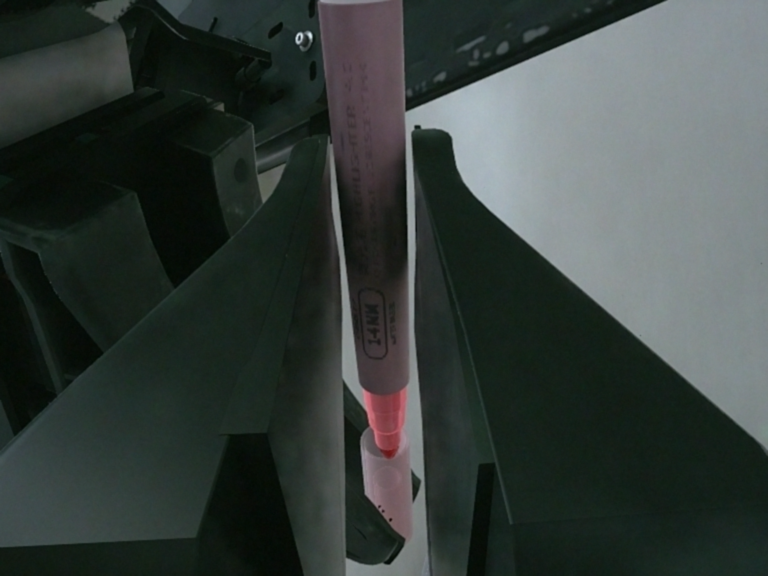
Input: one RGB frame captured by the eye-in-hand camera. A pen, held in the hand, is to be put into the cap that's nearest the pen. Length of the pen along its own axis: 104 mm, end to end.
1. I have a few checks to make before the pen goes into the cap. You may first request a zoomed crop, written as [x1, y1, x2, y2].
[310, 340, 500, 530]
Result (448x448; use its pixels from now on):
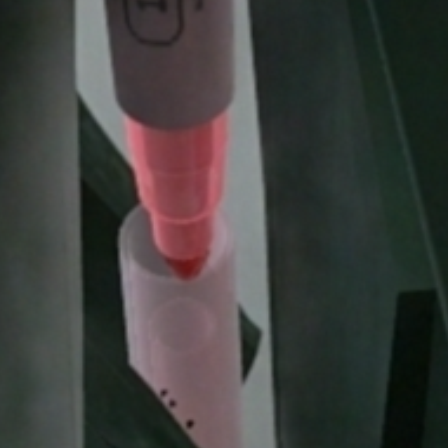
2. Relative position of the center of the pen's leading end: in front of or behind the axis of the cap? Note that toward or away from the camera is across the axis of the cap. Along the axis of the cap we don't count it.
in front
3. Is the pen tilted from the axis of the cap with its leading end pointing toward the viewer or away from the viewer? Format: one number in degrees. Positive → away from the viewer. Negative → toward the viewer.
-1
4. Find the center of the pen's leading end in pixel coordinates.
(186, 278)
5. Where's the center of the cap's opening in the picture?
(176, 236)
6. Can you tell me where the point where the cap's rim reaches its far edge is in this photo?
(174, 198)
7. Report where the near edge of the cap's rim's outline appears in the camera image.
(179, 277)
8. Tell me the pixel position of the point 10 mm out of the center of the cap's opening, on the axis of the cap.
(172, 173)
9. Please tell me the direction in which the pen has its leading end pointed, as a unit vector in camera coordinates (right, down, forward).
[0.05, 0.83, 0.56]
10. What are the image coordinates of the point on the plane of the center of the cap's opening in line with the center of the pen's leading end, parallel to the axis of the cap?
(187, 295)
